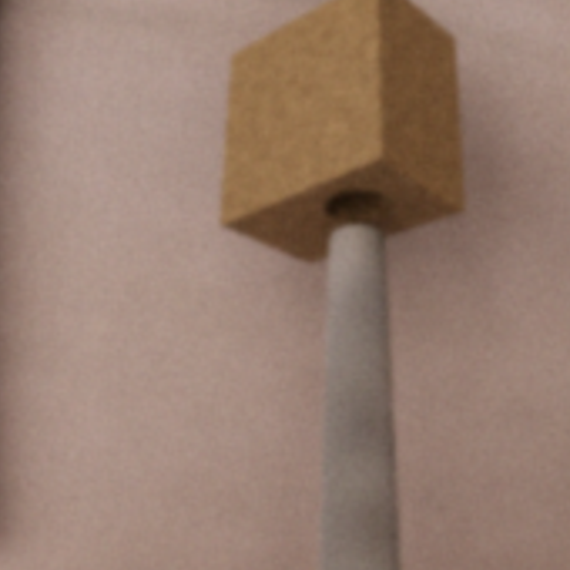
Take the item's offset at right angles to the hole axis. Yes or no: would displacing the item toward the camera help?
Yes
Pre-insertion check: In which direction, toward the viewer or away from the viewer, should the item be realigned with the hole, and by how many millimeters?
Toward the viewer, 4.1 mm
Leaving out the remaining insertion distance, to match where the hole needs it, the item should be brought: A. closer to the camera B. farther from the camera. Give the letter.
A
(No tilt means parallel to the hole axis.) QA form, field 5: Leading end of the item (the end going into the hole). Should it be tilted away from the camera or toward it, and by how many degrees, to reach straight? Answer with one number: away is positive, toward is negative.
-8.0°
